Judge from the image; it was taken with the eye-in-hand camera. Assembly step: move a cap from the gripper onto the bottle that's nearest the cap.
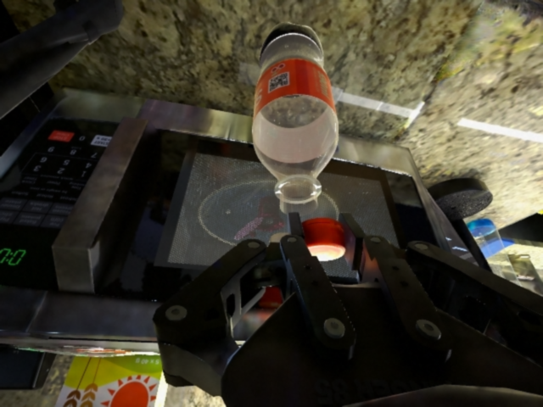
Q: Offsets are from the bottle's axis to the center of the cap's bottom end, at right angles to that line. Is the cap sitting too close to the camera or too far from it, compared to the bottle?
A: Too far
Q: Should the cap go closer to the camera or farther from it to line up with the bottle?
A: Closer
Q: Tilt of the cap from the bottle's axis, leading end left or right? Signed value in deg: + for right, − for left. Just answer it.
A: 1
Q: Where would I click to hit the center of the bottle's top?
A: [297, 191]
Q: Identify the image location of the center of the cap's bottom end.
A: [319, 228]
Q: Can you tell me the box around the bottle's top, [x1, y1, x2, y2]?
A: [274, 176, 321, 204]
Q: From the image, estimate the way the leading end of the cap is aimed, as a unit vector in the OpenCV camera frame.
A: [0.03, -0.84, 0.54]
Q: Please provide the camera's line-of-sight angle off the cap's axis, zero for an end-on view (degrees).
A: 63°
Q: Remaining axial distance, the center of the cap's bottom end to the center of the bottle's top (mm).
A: 28.1 mm
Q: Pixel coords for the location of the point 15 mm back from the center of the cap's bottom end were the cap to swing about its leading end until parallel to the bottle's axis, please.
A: [321, 250]
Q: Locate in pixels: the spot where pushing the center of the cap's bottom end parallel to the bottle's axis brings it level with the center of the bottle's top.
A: [315, 193]
